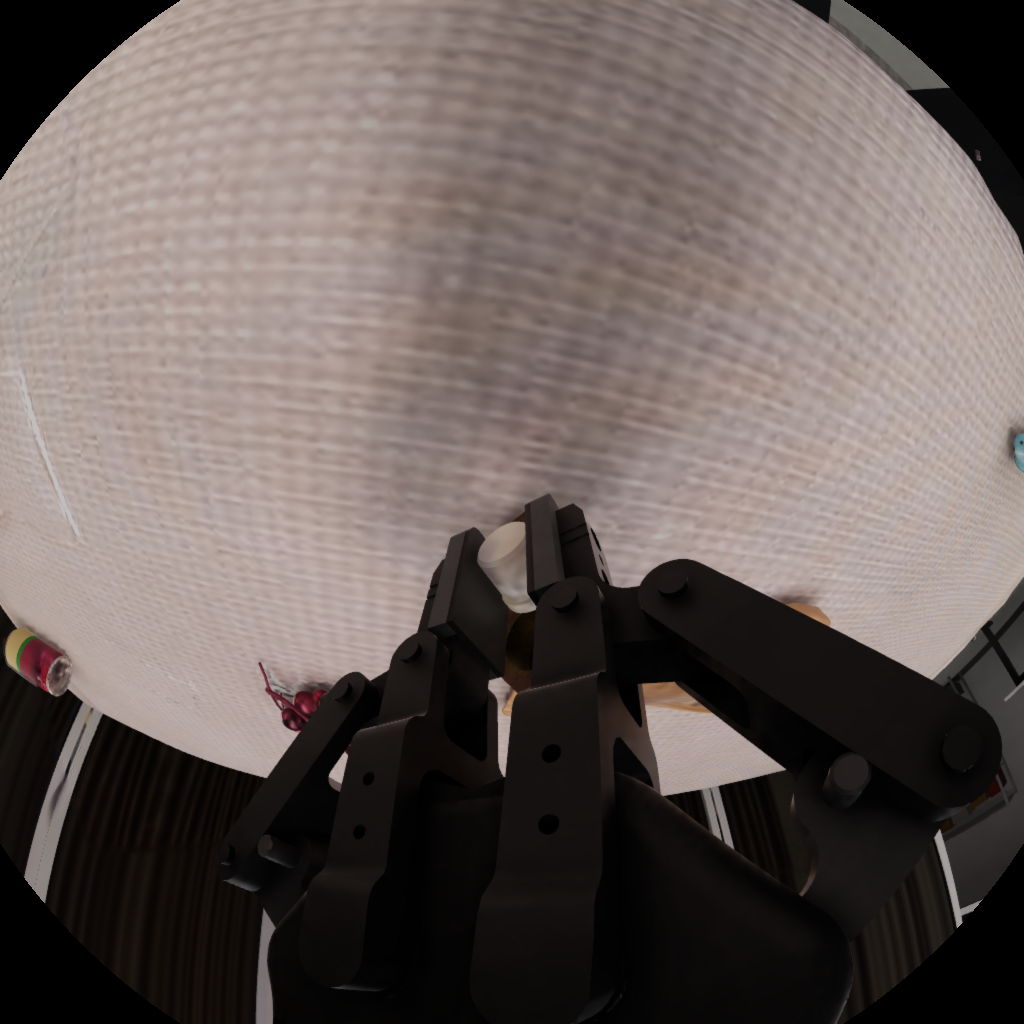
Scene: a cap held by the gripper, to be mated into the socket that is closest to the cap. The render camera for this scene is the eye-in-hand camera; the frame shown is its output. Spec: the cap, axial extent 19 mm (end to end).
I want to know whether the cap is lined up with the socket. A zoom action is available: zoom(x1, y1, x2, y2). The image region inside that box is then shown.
zoom(420, 510, 660, 750)
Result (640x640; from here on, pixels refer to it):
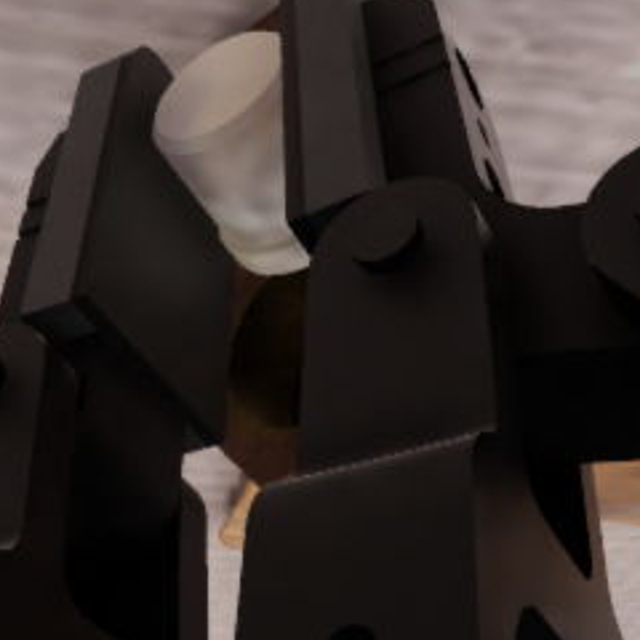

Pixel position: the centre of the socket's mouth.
(303, 336)

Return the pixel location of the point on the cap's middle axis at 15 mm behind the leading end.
(236, 108)

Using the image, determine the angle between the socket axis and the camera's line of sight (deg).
49 deg

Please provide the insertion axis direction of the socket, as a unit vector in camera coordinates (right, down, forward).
[0.66, 0.58, 0.48]

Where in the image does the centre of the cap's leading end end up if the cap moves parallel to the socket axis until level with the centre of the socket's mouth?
(372, 262)

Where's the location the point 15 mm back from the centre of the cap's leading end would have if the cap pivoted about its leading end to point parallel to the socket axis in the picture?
(208, 136)

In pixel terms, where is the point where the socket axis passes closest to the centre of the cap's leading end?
(233, 290)

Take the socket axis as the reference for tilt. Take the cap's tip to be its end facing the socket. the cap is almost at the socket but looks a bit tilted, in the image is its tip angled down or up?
its tip is angled down.

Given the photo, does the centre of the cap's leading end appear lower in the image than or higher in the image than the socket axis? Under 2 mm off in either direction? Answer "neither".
higher

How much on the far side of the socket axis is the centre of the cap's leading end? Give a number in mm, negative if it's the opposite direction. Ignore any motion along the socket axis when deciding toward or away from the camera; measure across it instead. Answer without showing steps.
-2.1

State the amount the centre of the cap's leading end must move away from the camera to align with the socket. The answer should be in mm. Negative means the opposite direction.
2.1

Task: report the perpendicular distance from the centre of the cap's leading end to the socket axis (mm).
11.2 mm
